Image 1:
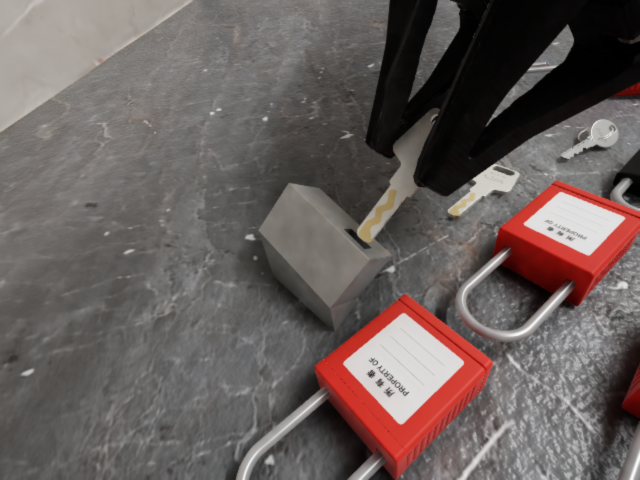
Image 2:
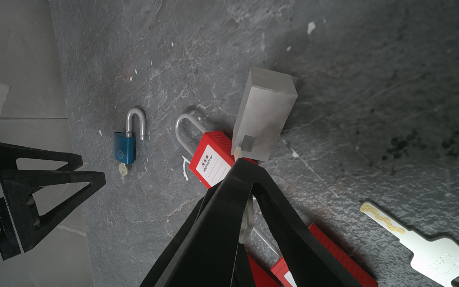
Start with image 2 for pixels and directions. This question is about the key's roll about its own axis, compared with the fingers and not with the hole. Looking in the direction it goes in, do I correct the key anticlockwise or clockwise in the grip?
clockwise
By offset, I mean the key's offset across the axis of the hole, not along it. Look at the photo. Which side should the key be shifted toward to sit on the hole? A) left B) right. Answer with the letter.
B
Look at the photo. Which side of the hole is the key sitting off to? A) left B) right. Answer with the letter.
A
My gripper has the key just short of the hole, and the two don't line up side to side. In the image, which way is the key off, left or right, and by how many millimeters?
Left, 6.2 mm
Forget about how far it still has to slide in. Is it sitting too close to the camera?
No
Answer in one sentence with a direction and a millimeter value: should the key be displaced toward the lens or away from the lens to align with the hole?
It should be displaced 2.3 mm toward the lens.
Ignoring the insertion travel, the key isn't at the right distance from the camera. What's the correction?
Bring it closer to the camera.
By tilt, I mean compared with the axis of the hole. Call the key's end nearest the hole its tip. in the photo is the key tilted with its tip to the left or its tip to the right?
left
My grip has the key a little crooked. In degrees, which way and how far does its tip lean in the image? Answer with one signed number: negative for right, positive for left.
6°
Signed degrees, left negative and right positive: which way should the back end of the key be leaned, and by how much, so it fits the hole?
-6°
